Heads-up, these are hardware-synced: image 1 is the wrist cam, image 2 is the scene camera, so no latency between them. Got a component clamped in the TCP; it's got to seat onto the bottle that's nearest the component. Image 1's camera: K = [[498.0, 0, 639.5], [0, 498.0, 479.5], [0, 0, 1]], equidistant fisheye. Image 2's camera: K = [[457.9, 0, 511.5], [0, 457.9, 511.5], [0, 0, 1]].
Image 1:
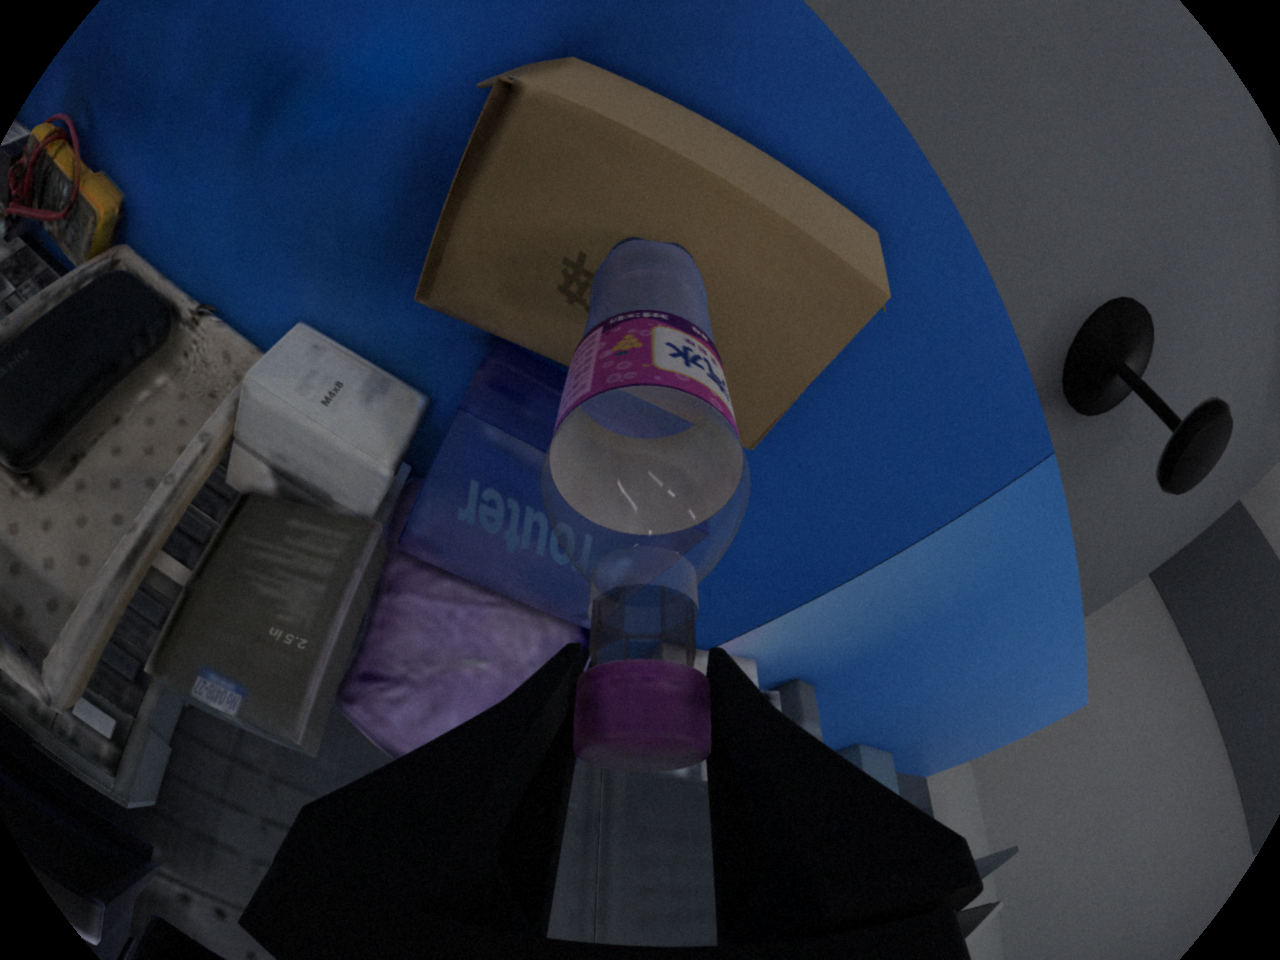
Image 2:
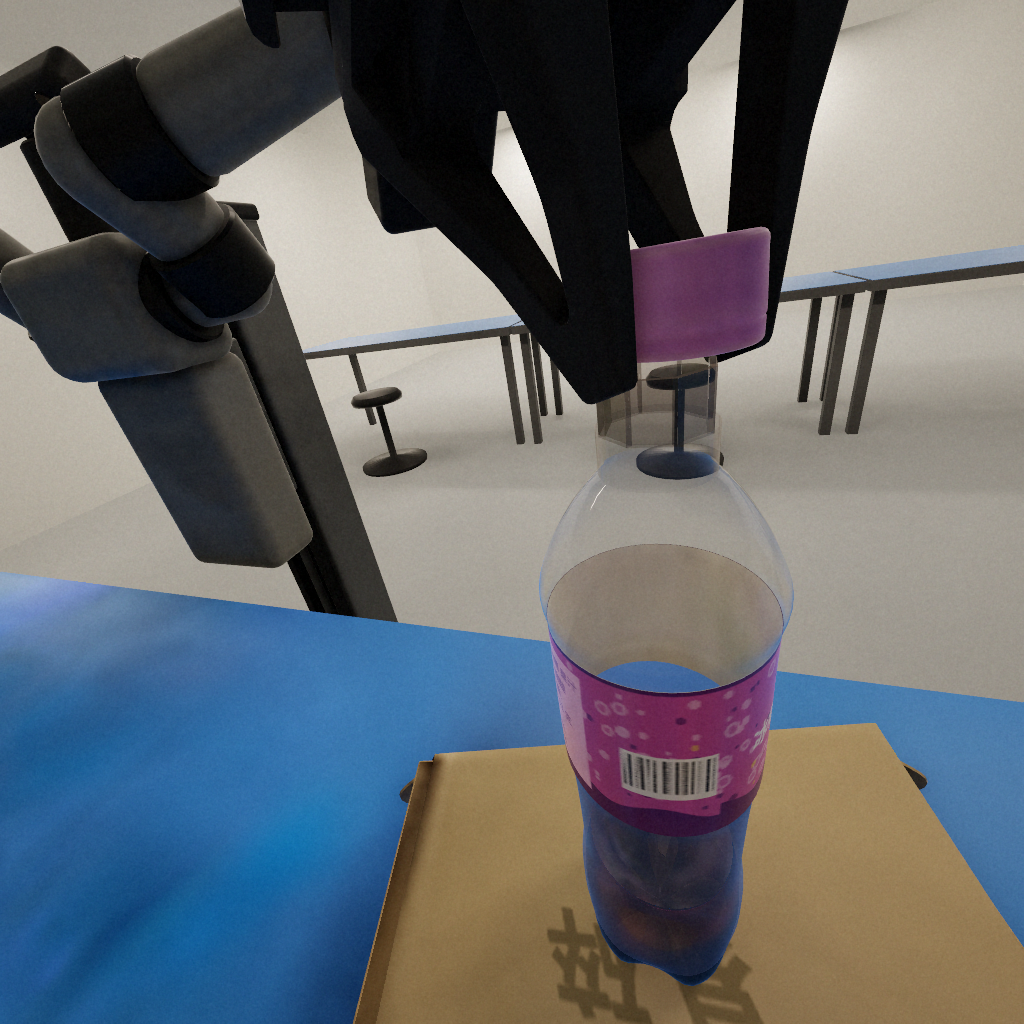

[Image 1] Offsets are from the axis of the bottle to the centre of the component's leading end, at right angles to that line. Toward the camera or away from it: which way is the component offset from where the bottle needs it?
Away
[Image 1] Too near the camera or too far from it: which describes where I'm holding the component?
Too far from it.
